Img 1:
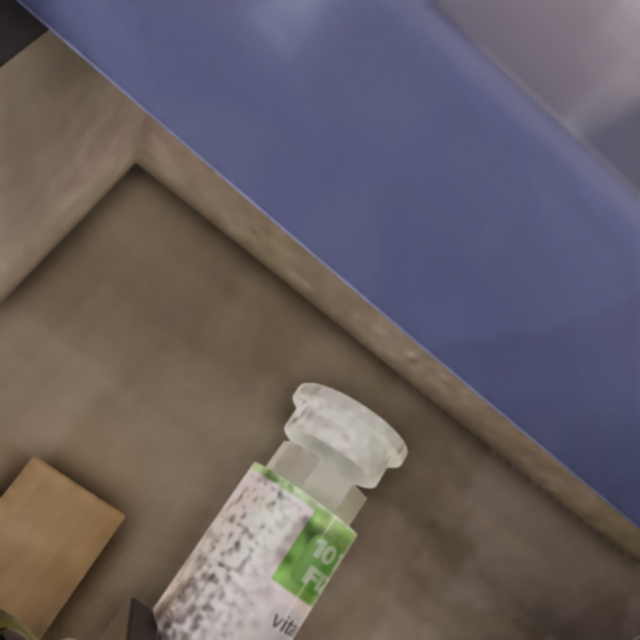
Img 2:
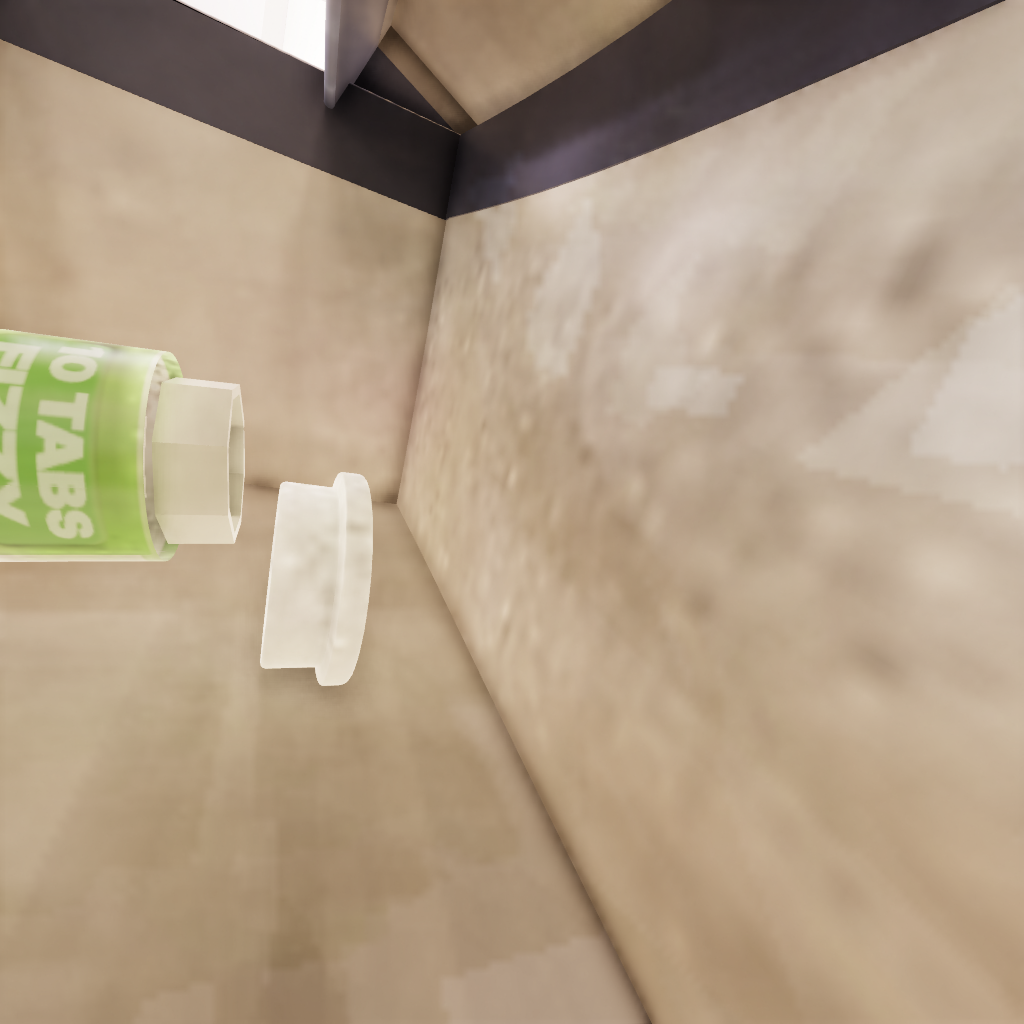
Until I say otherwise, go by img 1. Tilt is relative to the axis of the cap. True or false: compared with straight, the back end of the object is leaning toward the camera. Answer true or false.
false

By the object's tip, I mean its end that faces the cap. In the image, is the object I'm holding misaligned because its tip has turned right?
Yes

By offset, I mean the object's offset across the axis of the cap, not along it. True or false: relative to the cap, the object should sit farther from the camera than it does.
True
